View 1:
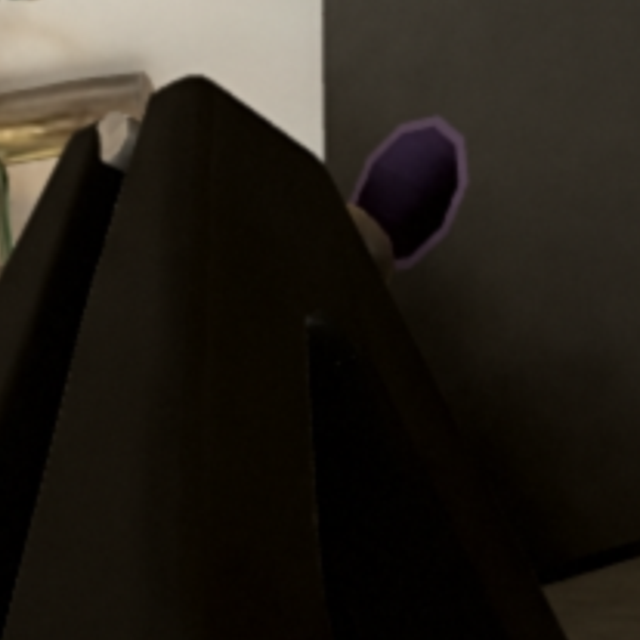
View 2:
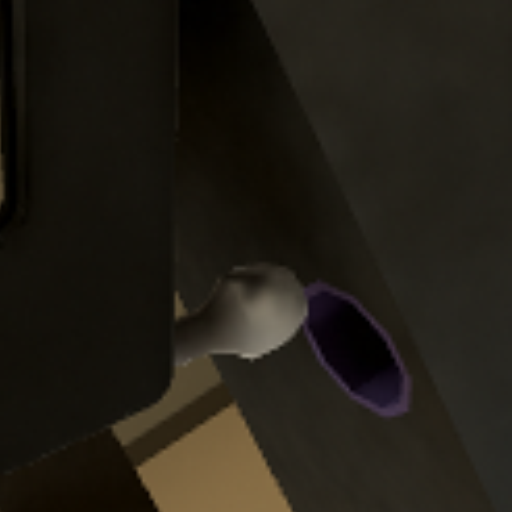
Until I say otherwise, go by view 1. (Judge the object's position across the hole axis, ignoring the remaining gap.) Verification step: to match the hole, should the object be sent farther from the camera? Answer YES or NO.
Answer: YES
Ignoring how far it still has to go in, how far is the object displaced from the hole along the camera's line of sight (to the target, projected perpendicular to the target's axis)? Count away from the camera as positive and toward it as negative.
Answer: -3.7 mm
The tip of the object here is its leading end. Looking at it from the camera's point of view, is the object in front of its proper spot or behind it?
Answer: front
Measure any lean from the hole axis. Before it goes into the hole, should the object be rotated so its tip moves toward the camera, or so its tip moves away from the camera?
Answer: It should be rotated so its tip moves toward the camera.
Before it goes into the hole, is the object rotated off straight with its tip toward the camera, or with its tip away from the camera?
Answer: It's rotated with its tip away from the camera.
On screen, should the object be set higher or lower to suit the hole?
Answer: higher
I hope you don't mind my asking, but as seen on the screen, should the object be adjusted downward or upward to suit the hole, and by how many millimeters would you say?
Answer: Upward, 5.8 mm
